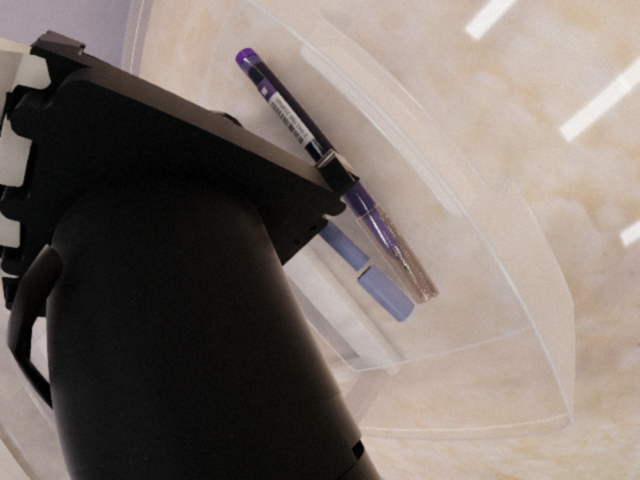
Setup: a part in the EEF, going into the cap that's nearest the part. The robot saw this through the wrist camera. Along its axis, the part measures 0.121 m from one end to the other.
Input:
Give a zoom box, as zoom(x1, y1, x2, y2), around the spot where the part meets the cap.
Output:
zoom(310, 190, 410, 290)
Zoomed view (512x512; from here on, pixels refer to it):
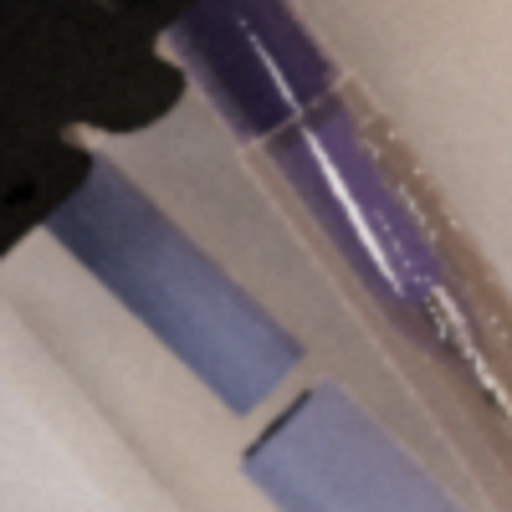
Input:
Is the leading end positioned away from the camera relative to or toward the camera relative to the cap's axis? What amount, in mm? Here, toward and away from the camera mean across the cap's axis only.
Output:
Unclear from this view: somewhere between 25.0 mm toward and 3.0 mm away. A closer look or another angle would help.
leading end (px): (274, 384)
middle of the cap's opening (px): (277, 423)
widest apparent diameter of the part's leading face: 97 px
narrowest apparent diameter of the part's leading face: 6 px
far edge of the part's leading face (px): (272, 382)
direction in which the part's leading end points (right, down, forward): [0.71, 0.69, -0.10]
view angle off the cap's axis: 85.8°
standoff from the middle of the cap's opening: 2.9 mm
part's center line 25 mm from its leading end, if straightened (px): (84, 198)
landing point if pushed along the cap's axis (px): (296, 406)
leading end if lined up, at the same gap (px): (255, 402)
